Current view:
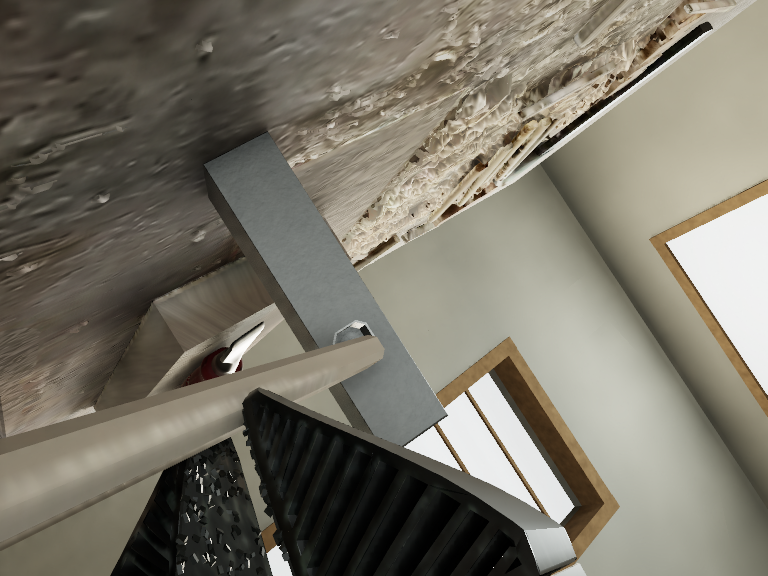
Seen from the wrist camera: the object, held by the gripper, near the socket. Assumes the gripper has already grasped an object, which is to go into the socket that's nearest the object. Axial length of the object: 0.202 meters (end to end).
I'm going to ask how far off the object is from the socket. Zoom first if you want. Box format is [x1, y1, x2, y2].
[300, 290, 420, 410]
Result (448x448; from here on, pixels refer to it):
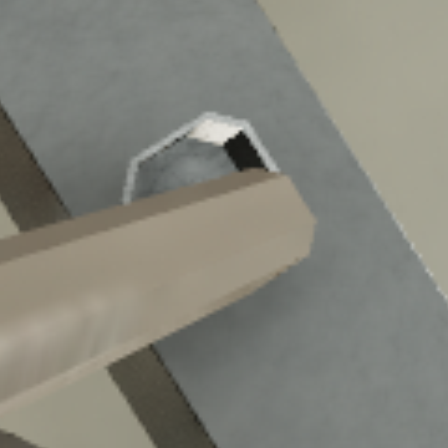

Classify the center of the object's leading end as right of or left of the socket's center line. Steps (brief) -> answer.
Leading end at (250, 231), socket at (203, 190)
Gap along the axis ≈ 14.0 mm
Pushed straight in, it lands at (222, 244)
Its miss has a component of 19.3 px right
Scale that way ≈ 11.16 px/mm
Offset = 19.3 / 11.16 = 1.7 mm
=> Right

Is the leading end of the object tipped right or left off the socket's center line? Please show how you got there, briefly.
Leading end at (250, 231)
50 mm back along its center line: (66, 303)
If it were straight, that would be at (392, 165)
The difference has a component of 312.0 px left
At about 15.69 px/mm, that's 312.0 / 15.69 = 19.9 mm
Its tail end leans asin(19.9 / 50) = 23° that way, so its leading end points right
=> Right

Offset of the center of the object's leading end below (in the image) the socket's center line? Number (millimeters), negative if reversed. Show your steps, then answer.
Leading end at (250, 231), socket at (203, 190)
Gap along the axis ≈ 14.0 mm
Pushed straight in, it lands at (222, 244)
Its miss has a component of 53.7 px down in the image
Scale that way ≈ 11.31 px/mm
Offset = 53.7 / 11.31 = 4.7 mm
=> +4.7

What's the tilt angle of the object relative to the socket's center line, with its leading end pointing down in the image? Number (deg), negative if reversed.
-10

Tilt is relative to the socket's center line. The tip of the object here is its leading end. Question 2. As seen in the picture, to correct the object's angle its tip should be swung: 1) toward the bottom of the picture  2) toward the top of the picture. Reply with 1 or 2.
1

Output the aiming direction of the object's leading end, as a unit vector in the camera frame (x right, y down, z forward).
[0.21, 0.01, 0.98]

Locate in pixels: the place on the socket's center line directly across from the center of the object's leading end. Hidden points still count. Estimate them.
(230, 173)
